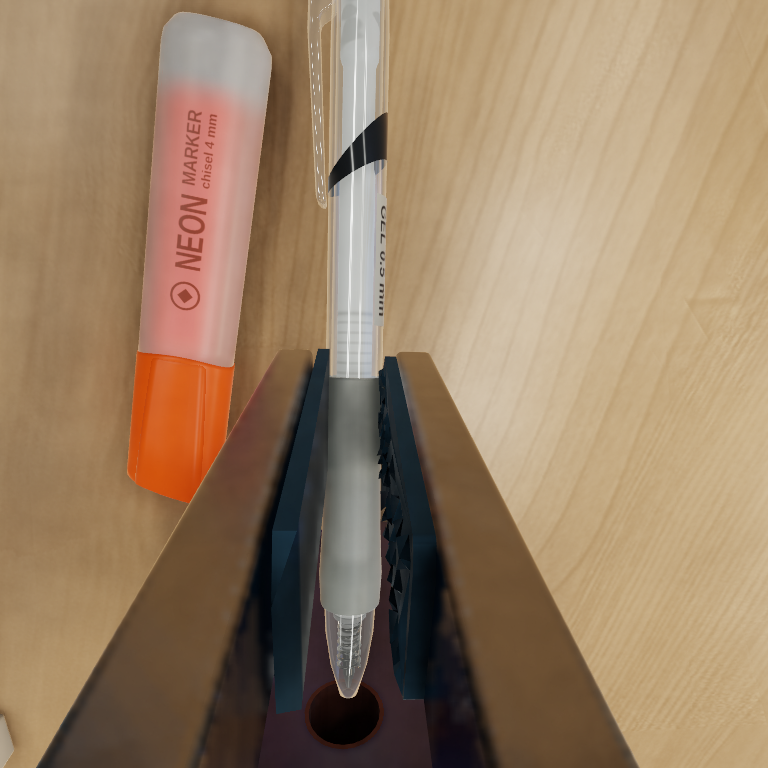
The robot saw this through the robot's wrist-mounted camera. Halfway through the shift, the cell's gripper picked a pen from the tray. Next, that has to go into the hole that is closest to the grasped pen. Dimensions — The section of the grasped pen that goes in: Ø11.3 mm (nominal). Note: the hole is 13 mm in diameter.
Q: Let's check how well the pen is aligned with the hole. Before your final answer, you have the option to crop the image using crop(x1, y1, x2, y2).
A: crop(170, 408, 530, 768)
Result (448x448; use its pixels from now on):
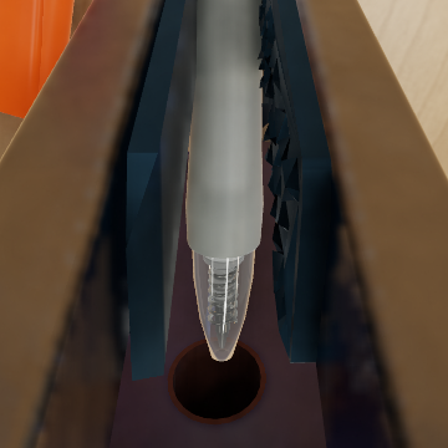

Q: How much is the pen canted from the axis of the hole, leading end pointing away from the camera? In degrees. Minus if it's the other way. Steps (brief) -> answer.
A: Leading end at (221, 354)
30 mm back along its center line: (224, 158)
If it were straight, that would be at (223, 182)
The difference has a component of 28.3 px further from the camera
At about 4.16 px/mm, that's 28.3 / 4.16 = 6.8 mm
Its back end leans asin(6.8 / 30) = 13° that way, so its leading end points nearer to the camera
So: -13

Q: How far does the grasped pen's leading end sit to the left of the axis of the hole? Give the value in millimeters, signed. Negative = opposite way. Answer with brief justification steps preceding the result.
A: Leading end at (221, 354), hole at (217, 377)
Gap along the axis ≈ 2.1 mm
Pushed straight in, it lands at (221, 365)
Its miss has a component of 4.7 px to the right
Scale that way ≈ 6.73 px/mm
Offset = 4.7 / 6.73 = 0.7 mm
So: -0.7

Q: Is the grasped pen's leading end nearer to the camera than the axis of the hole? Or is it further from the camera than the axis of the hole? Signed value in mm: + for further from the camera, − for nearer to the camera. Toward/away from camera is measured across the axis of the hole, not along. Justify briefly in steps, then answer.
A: Leading end at (221, 354), hole at (217, 377)
Gap along the axis ≈ 2.1 mm
Pushed straight in, it lands at (221, 365)
Its miss has a component of 12.2 px further from the camera
Scale that way ≈ 5.88 px/mm
Offset = 12.2 / 5.88 = 2.1 mm
So: 2.1

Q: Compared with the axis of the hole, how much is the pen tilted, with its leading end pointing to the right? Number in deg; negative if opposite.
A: 0

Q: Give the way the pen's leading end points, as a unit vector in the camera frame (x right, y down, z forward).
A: [-0.02, 1.00, 0.07]
